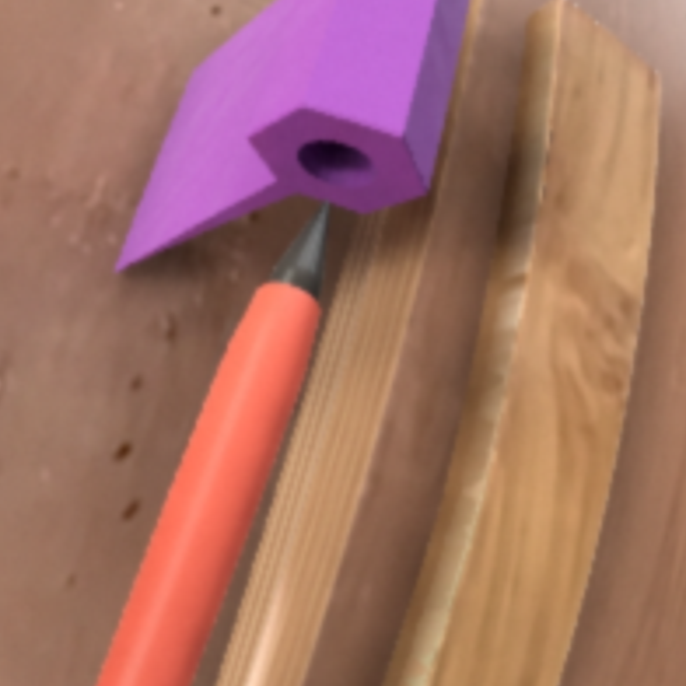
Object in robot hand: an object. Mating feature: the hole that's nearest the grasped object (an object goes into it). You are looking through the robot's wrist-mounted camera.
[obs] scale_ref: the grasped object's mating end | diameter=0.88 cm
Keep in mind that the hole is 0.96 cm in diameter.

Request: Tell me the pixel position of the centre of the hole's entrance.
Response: (336, 164)
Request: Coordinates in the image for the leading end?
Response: (327, 202)
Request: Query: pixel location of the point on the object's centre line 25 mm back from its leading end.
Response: (256, 389)
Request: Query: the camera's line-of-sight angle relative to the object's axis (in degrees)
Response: 58
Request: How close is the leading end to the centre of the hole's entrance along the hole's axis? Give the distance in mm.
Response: 5.3 mm
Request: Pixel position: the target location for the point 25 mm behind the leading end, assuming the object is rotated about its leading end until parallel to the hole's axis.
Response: (269, 396)
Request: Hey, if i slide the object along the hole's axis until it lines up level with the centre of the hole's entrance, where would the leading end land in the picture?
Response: (337, 166)
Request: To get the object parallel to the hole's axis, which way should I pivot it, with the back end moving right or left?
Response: Right
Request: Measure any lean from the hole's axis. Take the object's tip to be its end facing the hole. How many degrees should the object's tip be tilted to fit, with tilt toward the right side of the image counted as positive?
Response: -4°
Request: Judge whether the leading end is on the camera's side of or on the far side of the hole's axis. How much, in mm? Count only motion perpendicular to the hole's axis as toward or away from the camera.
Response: 0.4 mm to the far side
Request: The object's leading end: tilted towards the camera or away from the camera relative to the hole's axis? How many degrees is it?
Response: 2 deg away
